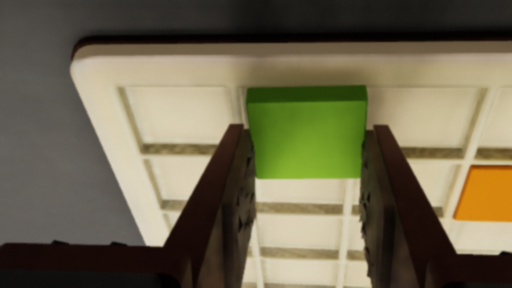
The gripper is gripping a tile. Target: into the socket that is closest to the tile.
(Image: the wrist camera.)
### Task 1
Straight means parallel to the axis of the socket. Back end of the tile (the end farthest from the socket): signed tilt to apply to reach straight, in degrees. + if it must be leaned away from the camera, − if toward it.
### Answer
6°

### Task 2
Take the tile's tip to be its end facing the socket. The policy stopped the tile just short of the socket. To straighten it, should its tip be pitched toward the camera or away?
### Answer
Its tip should be pitched toward the camera.

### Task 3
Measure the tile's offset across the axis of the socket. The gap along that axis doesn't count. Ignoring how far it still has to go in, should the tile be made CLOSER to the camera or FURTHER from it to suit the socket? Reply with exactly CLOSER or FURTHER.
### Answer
FURTHER

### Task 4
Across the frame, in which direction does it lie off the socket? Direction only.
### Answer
right

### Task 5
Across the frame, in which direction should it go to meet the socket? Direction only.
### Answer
left

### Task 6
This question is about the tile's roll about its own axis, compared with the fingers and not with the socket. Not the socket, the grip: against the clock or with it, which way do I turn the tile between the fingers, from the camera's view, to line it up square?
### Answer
with

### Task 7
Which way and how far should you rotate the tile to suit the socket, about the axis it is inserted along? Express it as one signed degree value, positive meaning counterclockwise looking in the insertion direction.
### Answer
-2°

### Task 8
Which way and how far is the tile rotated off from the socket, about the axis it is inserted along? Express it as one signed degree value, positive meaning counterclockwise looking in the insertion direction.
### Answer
+2°

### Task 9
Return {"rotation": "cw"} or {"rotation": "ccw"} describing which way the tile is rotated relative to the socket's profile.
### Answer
{"rotation": "ccw"}
